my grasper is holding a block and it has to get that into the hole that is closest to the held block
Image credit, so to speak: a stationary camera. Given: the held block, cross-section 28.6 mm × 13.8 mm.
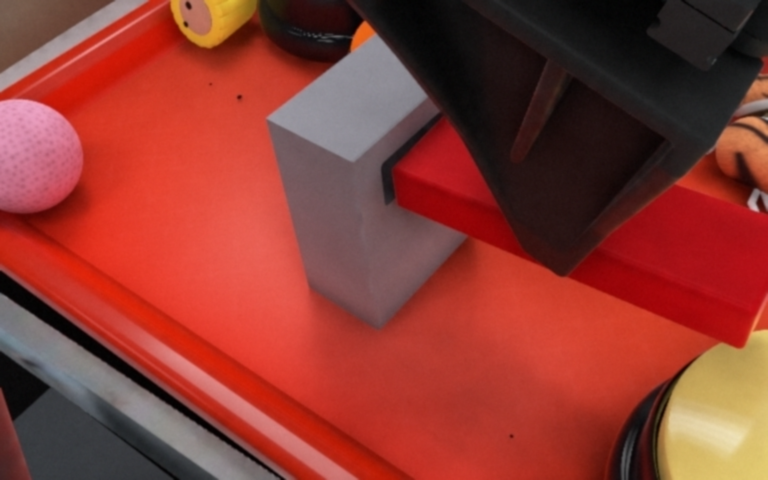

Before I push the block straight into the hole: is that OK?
Not yet. Tilt the block's rear end 4 degrees toward the bottom of the picture, pivoting on its leading end. Then slide it straight in.
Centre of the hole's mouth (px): [418, 154]
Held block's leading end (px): [422, 156]
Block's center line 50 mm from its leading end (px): [596, 221]
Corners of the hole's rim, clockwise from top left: [380, 165], [450, 101], [451, 144], [385, 207]
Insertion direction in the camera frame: [-0.77, -0.43, 0.47]
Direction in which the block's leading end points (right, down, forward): [-0.80, -0.36, 0.47]
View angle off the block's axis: 62 degrees
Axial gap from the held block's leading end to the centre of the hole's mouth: 1.8 mm
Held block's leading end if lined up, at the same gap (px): [423, 156]
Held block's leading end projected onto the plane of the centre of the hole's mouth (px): [417, 153]
